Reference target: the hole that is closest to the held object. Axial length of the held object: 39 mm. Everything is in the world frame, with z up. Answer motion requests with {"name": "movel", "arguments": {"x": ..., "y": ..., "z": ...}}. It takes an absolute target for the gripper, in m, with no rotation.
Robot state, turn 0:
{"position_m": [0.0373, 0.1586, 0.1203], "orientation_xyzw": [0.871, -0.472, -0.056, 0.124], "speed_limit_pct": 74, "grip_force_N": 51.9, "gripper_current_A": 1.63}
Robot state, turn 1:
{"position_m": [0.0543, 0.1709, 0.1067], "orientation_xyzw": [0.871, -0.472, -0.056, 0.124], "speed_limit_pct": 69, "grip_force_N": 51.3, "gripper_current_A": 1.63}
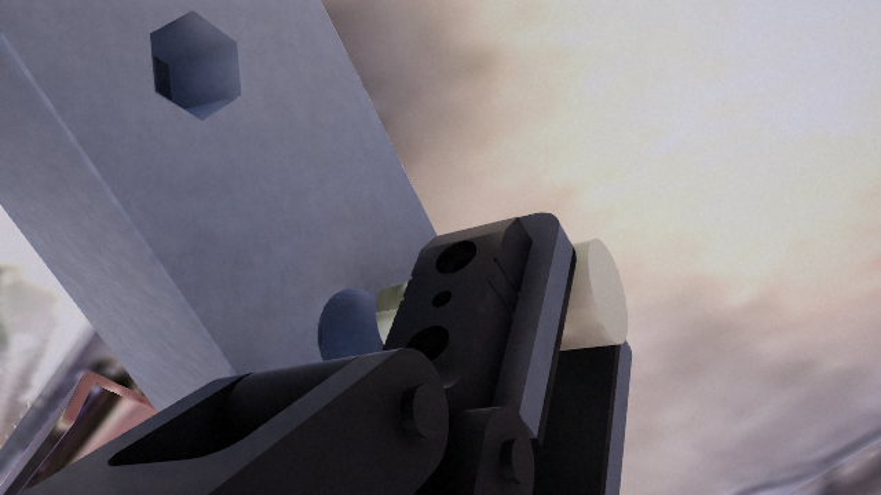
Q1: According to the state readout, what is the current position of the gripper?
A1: [0.0543, 0.1709, 0.1067]

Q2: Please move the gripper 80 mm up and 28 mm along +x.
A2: {"name": "movel", "arguments": {"x": 0.0823, "y": 0.1709, "z": 0.1867}}

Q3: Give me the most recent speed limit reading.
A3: 69%
